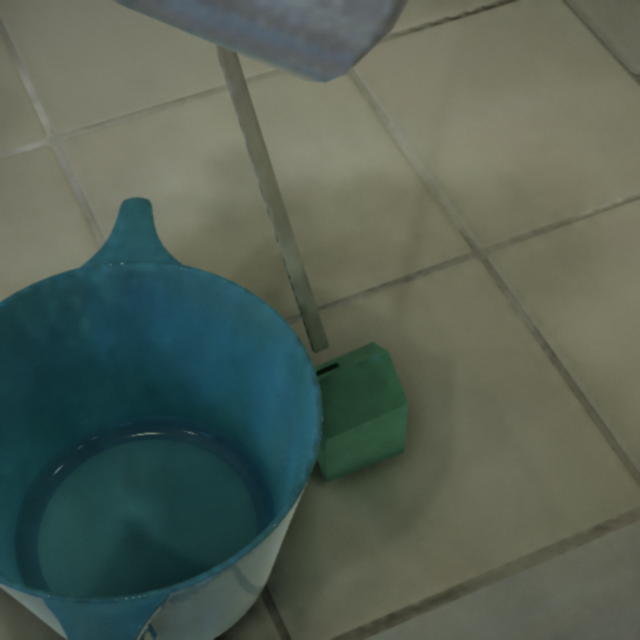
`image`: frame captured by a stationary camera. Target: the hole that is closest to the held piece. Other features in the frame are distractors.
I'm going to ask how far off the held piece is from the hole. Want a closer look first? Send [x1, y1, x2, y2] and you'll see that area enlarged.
[230, 250, 380, 400]
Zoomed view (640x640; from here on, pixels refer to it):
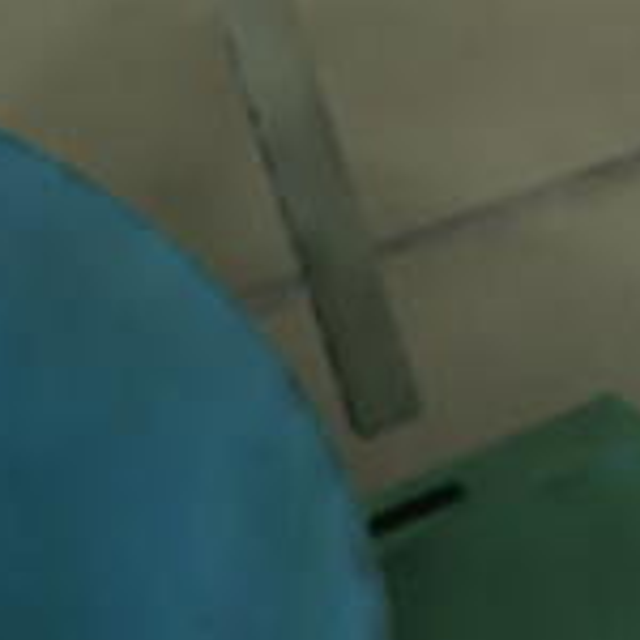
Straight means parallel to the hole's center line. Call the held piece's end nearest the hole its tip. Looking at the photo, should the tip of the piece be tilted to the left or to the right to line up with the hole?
To the right.
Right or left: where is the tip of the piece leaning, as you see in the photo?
left
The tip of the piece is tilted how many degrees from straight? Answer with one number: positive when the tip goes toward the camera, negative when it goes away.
-7°
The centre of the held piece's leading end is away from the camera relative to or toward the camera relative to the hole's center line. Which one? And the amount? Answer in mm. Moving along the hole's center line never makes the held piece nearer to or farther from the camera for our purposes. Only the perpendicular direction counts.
Away, 1.3 mm
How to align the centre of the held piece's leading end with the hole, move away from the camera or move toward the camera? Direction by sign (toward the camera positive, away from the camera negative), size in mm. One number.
1.3
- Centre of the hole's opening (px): (404, 513)
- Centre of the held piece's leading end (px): (390, 426)
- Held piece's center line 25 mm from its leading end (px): (282, 76)
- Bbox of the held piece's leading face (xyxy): [354, 409, 427, 443]
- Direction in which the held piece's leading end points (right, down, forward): [0.28, 0.90, 0.34]
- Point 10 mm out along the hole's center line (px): (350, 374)
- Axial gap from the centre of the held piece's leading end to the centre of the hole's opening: 5.4 mm
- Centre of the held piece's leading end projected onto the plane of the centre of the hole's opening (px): (420, 501)
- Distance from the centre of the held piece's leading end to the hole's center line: 1.8 mm
